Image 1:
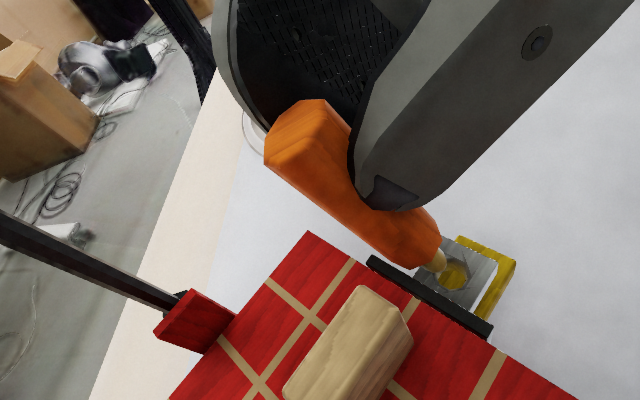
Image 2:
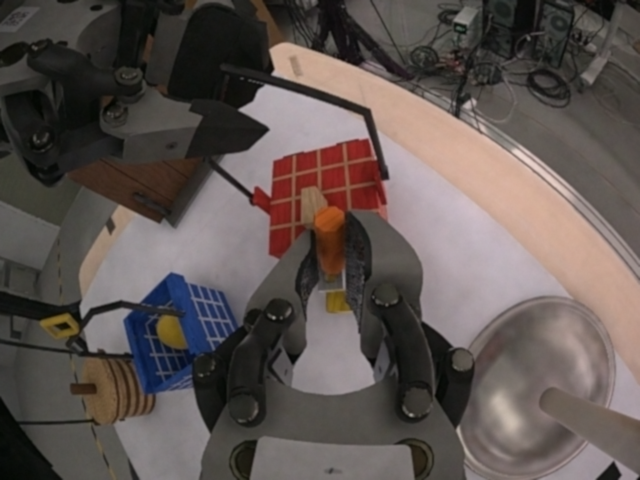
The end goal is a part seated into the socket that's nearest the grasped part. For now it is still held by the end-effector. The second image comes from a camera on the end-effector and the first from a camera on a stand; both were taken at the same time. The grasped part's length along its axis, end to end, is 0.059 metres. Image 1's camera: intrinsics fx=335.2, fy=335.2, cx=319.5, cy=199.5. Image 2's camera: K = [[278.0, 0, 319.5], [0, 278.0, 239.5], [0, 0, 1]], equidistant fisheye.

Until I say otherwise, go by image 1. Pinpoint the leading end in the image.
[440, 266]
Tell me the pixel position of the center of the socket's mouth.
[451, 274]
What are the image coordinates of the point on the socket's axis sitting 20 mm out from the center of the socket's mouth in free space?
[447, 237]
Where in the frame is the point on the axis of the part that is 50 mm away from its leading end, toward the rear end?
[324, 160]
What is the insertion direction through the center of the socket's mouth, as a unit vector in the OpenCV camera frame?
[0.33, 0.56, 0.76]
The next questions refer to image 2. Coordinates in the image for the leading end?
[334, 274]
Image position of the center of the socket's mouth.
[329, 275]
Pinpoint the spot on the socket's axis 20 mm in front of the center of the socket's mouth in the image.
[318, 268]
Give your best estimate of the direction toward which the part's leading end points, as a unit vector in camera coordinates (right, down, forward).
[0.08, 0.50, 0.86]
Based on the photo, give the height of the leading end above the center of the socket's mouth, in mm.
1.2 mm
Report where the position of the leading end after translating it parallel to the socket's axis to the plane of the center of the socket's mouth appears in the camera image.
[334, 274]
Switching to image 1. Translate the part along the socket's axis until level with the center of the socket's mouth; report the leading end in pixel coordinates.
[440, 268]
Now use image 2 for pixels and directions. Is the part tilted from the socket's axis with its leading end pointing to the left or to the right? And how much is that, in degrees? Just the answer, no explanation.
Left, 15 degrees
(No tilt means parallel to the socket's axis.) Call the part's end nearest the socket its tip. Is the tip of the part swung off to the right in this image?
No.
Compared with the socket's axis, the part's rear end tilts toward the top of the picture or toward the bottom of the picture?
Up
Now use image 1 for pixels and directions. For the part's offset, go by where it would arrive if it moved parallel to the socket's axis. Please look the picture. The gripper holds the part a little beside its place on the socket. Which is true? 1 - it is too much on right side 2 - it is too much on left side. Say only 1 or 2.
2
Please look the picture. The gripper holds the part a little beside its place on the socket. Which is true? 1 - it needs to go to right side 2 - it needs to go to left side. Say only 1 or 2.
1
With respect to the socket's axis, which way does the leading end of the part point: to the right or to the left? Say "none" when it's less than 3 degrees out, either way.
Right
